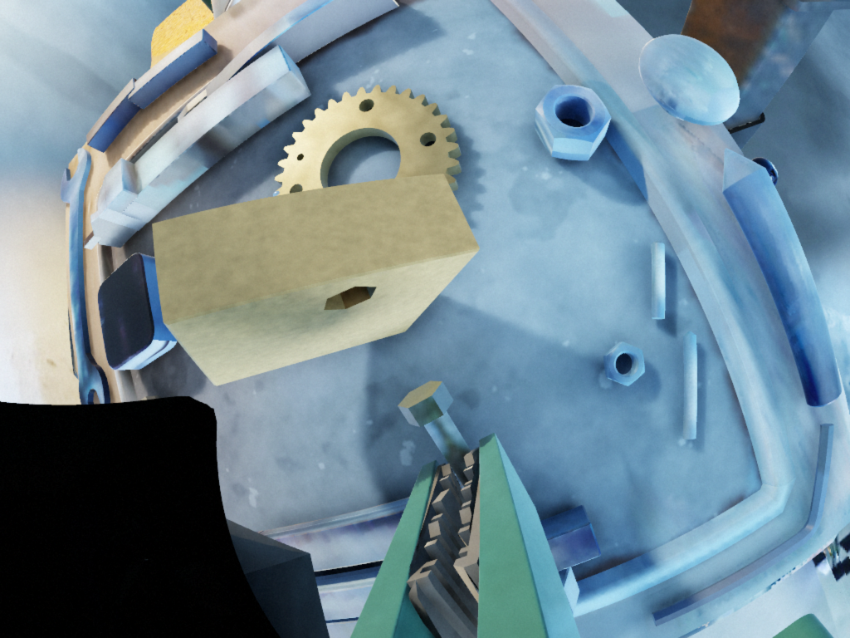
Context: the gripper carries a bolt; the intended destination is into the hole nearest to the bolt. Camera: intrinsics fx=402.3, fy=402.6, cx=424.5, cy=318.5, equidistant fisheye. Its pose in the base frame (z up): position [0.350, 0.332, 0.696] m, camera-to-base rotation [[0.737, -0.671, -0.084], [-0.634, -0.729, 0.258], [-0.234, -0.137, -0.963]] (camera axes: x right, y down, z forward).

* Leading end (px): (419, 393)
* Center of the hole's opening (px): (349, 298)
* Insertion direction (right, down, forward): [-0.36, -0.91, 0.22]
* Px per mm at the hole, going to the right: 4.4
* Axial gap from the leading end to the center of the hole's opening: 25.7 mm
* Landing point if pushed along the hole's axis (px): (379, 287)
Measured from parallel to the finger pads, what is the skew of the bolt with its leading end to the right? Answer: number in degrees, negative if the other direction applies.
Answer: 0
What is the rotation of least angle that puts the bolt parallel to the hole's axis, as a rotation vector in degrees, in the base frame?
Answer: [-21, 7, -5]
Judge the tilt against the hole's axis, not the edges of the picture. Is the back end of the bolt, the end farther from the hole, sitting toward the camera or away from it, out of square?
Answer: Away from it
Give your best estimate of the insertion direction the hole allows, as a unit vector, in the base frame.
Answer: [0.32, 0.95, 0.00]
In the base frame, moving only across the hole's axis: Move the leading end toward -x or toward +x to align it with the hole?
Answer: -x
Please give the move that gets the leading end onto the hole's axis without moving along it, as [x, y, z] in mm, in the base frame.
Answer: [-6.6, 2.2, 2.0]
